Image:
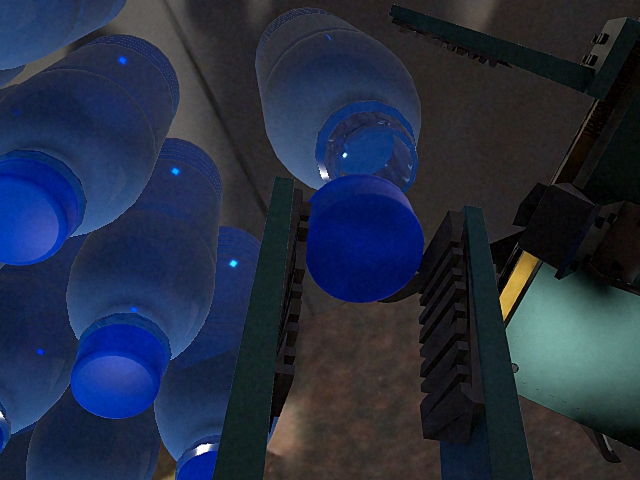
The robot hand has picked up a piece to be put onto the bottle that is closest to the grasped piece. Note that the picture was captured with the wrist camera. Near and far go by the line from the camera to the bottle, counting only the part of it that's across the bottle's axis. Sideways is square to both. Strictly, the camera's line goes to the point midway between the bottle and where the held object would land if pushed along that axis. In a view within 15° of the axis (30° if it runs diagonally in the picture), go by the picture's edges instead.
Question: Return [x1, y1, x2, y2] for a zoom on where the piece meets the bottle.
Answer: [180, 40, 450, 310]
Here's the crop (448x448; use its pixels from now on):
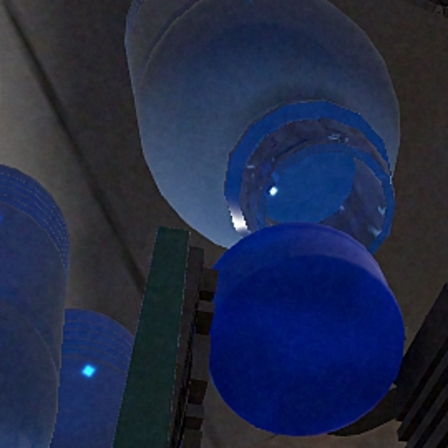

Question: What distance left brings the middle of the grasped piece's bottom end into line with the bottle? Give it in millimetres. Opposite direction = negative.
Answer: -12.4

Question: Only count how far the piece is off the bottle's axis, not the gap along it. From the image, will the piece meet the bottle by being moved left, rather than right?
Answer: No

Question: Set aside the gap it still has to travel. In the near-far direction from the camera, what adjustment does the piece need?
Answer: Move it nearer the camera.

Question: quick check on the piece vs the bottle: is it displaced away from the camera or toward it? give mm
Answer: away from the camera, 1.7 mm

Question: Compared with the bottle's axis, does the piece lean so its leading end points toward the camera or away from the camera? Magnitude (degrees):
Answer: Toward, 1°

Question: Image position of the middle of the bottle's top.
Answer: [326, 211]

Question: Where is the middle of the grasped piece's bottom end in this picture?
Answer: [293, 313]

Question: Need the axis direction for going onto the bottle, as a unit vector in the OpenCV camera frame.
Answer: [-0.12, -0.42, 0.90]

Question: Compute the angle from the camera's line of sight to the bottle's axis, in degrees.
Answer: 22°

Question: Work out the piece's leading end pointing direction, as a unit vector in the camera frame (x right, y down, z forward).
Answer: [-0.11, -0.44, 0.89]

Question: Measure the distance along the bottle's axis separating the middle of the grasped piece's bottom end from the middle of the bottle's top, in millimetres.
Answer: 25.4 mm

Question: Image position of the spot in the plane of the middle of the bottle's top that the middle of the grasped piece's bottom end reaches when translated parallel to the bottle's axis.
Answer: [267, 254]
